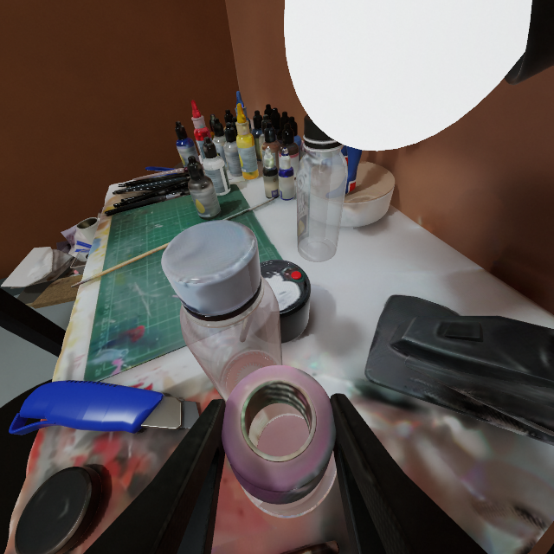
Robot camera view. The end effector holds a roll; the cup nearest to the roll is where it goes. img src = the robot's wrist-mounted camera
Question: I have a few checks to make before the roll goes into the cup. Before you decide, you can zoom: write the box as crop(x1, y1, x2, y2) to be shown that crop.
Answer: crop(130, 274, 410, 554)
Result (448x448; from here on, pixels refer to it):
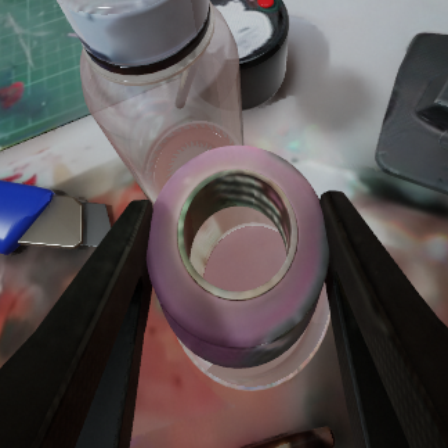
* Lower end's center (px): (238, 255)
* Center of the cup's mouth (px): (248, 269)
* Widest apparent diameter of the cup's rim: 202 px
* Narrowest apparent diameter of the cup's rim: 163 px
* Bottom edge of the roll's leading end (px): (238, 369)
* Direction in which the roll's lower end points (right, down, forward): [0.02, 0.81, 0.59]
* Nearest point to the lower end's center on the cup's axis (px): (241, 253)
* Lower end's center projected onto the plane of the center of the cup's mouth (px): (245, 271)
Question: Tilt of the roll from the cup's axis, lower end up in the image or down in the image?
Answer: Down
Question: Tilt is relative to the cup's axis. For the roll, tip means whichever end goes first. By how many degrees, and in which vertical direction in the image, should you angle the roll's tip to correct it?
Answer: 12° up
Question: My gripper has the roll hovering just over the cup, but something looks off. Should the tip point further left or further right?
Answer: Further right.
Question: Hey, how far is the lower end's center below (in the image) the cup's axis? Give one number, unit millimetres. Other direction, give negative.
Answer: 0.5
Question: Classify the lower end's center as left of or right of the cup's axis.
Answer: Left
